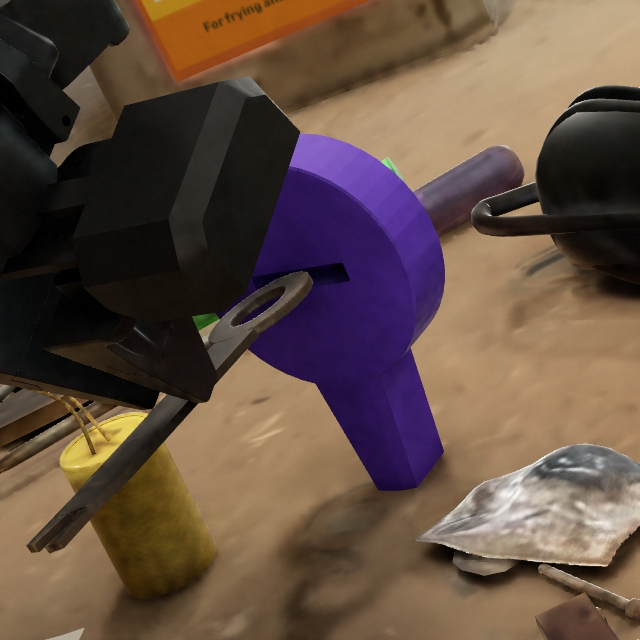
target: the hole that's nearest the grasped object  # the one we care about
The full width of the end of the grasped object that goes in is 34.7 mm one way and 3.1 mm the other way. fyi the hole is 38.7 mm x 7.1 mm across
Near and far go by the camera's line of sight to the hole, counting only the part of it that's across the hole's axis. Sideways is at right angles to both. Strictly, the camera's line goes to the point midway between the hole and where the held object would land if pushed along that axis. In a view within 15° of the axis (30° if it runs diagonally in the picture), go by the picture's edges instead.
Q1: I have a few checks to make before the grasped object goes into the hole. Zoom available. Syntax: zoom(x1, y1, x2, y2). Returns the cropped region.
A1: zoom(40, 200, 410, 570)
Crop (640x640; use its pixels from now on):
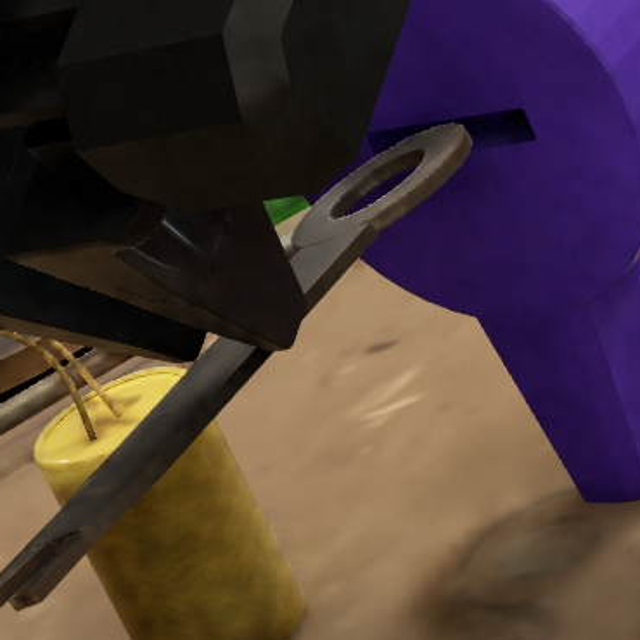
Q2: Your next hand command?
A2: Roll the grasped object 11° clockwise, as seen from its back end. Shift the grasped object 2.6 mm right and 2.5 mm to the near side. Then guide it straight in.
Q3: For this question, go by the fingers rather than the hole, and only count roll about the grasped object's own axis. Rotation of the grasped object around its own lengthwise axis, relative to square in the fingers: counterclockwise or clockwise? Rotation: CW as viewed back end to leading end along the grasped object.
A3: counterclockwise
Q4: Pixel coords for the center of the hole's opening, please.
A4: [449, 136]
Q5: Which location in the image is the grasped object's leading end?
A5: [431, 135]
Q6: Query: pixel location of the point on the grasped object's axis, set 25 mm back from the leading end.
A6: [367, 206]
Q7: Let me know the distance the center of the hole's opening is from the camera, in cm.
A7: 66.0 cm
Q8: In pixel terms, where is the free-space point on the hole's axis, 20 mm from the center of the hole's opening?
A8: [398, 190]
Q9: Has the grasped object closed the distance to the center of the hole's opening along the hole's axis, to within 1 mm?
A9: yes
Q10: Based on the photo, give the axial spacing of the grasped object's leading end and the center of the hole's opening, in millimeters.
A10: 0.6
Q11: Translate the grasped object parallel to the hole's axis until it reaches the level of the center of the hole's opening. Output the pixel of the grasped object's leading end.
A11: [433, 134]
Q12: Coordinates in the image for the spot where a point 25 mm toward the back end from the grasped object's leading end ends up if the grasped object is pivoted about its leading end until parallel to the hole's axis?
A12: [367, 202]
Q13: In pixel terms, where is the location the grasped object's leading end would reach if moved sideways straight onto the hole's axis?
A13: [448, 138]
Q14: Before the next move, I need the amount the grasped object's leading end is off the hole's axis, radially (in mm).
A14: 3.7
